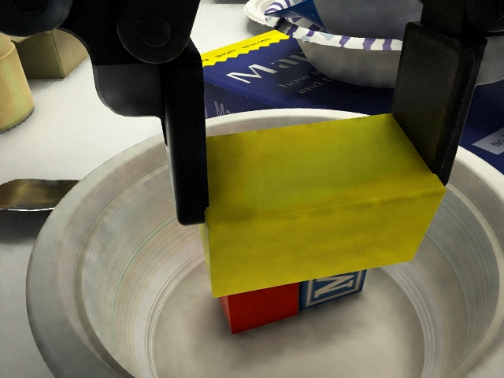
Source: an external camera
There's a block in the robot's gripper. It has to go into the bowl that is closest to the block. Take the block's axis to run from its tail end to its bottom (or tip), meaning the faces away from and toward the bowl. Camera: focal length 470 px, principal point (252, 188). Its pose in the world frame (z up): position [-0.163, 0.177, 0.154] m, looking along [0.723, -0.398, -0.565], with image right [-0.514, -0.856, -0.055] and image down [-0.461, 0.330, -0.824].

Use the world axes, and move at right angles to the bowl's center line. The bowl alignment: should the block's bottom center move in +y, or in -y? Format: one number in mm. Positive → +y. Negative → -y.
-6.1

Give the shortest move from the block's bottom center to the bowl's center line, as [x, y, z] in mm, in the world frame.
[18.5, -6.1, 0.0]

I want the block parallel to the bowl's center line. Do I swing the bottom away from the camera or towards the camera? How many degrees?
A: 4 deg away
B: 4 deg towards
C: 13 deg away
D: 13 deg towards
D

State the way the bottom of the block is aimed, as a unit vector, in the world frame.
[0.24, -0.05, -0.97]

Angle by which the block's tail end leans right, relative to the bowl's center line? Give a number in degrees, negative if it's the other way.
5

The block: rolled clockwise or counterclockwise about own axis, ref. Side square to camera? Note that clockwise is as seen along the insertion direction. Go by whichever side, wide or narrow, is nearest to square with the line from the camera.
Counterclockwise

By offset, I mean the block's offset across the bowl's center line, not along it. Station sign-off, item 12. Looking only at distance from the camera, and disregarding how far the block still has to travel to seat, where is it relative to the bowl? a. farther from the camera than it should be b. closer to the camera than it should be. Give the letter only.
b

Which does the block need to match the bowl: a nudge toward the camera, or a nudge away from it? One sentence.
It needs a nudge away from the camera.

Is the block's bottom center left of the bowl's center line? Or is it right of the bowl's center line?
Right

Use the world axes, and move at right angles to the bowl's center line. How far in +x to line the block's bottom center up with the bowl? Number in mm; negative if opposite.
18.5

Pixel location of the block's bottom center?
(300, 236)

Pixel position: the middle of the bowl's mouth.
(282, 212)

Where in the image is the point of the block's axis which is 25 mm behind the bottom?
(311, 174)

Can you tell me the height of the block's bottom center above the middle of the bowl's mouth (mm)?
5.9 mm

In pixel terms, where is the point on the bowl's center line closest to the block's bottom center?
(281, 197)

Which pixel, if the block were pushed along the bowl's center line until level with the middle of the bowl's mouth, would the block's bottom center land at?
(300, 252)
